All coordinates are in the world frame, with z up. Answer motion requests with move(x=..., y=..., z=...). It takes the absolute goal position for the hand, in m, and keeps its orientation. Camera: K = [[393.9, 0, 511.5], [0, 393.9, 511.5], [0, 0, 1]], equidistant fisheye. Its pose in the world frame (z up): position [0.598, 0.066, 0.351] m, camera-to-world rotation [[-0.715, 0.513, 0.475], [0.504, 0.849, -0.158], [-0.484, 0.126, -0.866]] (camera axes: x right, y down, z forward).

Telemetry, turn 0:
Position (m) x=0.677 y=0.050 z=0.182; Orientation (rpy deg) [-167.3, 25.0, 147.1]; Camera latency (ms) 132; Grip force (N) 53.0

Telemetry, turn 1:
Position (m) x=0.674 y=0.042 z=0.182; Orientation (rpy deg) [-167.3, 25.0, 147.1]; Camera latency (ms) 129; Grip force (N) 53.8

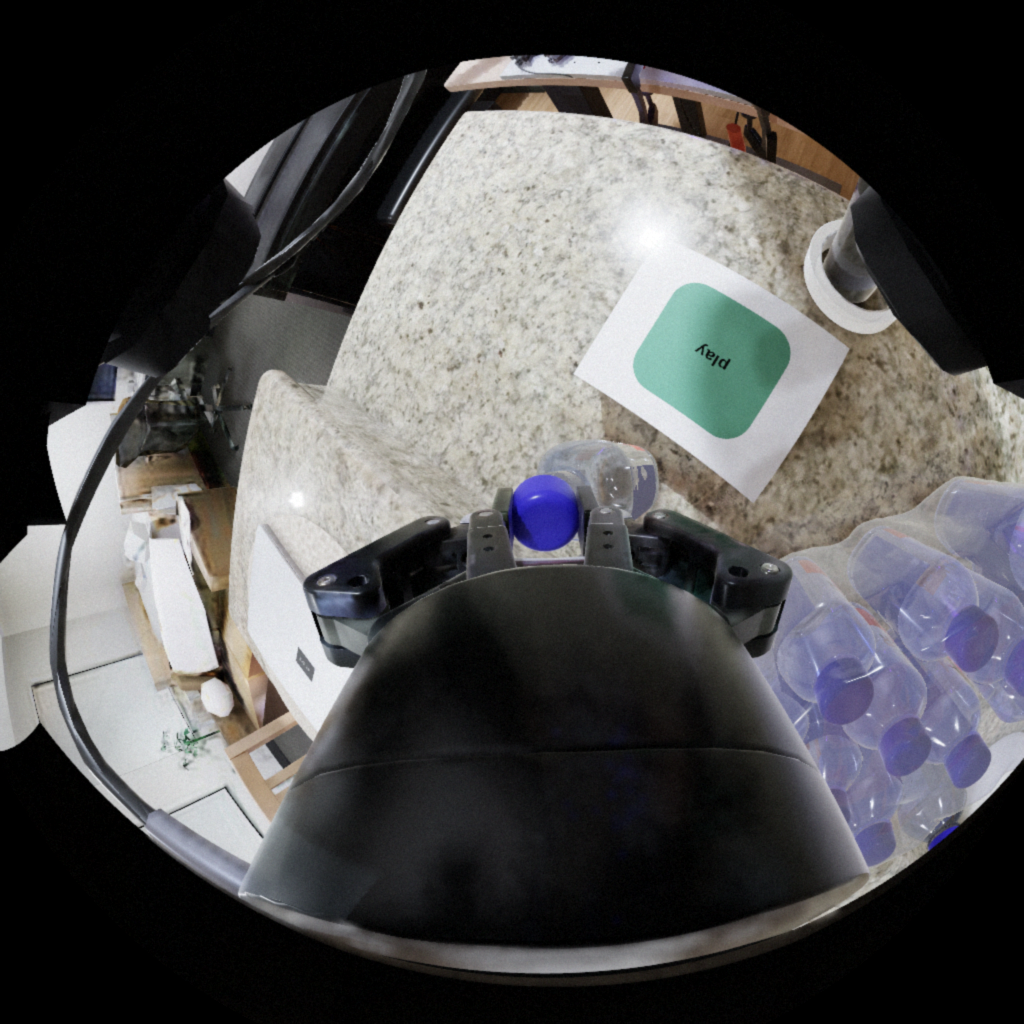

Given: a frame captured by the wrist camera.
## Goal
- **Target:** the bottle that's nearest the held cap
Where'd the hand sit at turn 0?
x=0.677 y=0.050 z=0.182
